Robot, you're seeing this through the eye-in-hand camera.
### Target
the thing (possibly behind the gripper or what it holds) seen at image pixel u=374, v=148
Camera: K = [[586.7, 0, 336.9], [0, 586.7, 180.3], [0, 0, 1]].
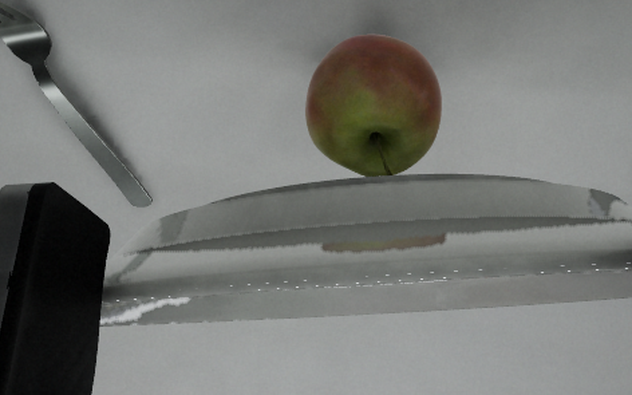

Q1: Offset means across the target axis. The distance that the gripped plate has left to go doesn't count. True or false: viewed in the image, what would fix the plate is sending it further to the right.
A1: True
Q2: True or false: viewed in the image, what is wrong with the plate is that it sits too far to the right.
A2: False
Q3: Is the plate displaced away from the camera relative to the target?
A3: No
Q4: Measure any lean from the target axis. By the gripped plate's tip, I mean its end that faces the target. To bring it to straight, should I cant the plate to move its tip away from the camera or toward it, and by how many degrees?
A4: Tip away from the camera, 30°
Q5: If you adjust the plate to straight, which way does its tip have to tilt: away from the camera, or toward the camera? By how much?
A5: Away from the camera, 30 degrees
